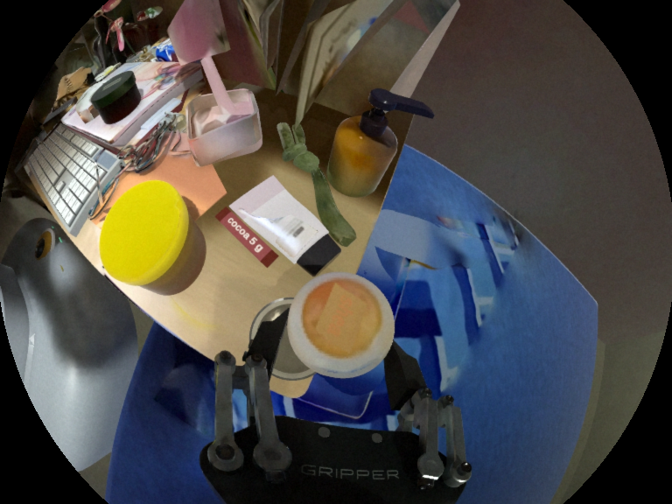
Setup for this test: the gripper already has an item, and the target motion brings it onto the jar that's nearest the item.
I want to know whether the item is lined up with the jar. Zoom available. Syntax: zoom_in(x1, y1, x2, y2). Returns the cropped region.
zoom_in(210, 180, 480, 450)
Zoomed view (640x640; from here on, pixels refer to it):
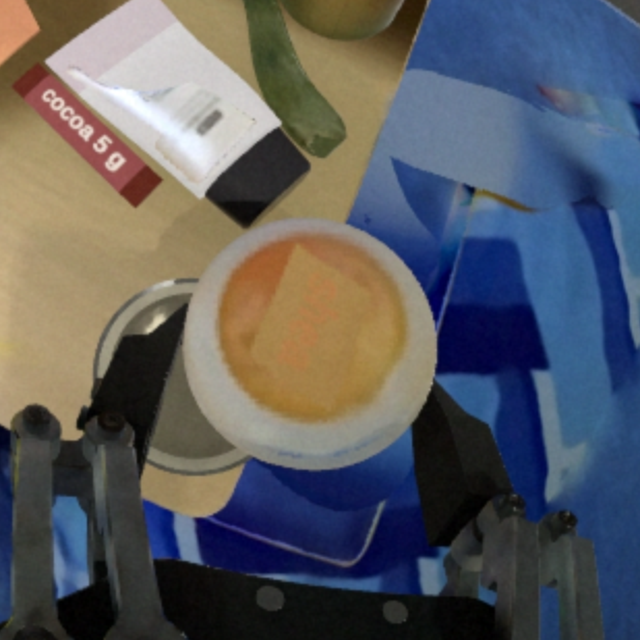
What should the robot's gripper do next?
Swing the item's back end 3° left and 7° down in the image, pivoting on its leading end. Move the item 31 mm left and 9 mm down in the image. Then slide it straight on.
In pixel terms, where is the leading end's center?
[304, 347]
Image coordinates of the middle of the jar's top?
[193, 377]
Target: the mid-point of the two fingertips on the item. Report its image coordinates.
[303, 335]
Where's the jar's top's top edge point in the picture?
[196, 277]
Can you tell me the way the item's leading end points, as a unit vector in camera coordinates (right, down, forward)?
[-0.22, 0.46, 0.86]
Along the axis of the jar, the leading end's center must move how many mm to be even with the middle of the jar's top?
Unclear from nearly end-on: roughly 10 to 28 mm. A side view would help.
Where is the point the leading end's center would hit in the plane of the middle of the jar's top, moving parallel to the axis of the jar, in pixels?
[295, 349]
